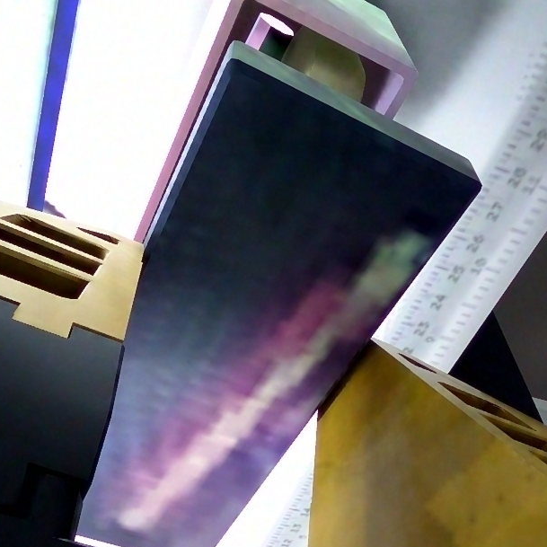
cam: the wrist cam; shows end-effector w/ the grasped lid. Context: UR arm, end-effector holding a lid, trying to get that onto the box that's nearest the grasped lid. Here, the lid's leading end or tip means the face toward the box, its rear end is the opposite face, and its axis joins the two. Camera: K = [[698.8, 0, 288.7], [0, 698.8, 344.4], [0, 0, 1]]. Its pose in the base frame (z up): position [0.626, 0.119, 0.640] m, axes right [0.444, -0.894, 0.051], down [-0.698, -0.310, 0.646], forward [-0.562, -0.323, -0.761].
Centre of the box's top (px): [220, 256]
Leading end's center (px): [214, 356]
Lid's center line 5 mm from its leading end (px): [212, 376]
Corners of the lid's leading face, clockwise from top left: [233, 37], [473, 161], [203, 538], [35, 491]
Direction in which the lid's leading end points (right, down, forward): [-0.02, -0.64, 0.77]
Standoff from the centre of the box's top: 26.9 mm
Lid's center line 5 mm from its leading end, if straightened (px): [213, 376]
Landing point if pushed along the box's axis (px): [218, 267]
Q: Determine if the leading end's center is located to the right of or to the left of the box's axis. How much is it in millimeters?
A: Left, 0.3 mm
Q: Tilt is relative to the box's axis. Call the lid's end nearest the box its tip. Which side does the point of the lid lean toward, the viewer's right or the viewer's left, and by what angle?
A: The viewer's right, 2.1°
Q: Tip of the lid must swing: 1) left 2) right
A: 1
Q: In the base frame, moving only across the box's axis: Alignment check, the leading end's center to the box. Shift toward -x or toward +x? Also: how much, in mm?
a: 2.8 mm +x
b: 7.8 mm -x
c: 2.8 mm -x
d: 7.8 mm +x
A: a
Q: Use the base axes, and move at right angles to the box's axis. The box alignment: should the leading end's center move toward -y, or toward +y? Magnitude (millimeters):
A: +y, 0.7 mm
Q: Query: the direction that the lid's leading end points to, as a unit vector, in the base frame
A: [0.00, -0.04, -1.00]
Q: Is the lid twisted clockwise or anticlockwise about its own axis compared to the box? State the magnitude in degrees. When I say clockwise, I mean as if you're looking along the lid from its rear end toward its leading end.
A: Clockwise, 0.6°
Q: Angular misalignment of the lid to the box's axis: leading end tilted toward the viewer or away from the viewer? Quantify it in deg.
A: Away, 0.7°
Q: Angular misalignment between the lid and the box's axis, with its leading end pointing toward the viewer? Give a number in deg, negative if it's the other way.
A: -0.7
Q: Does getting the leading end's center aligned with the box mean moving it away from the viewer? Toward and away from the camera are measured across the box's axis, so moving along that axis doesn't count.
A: No
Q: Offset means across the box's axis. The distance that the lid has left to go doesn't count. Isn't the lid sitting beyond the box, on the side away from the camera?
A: Yes
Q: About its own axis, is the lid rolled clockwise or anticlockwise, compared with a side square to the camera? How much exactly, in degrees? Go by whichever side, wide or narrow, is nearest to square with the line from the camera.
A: Clockwise, 18.7°
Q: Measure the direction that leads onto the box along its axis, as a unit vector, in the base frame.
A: [0.00, 0.00, -1.00]
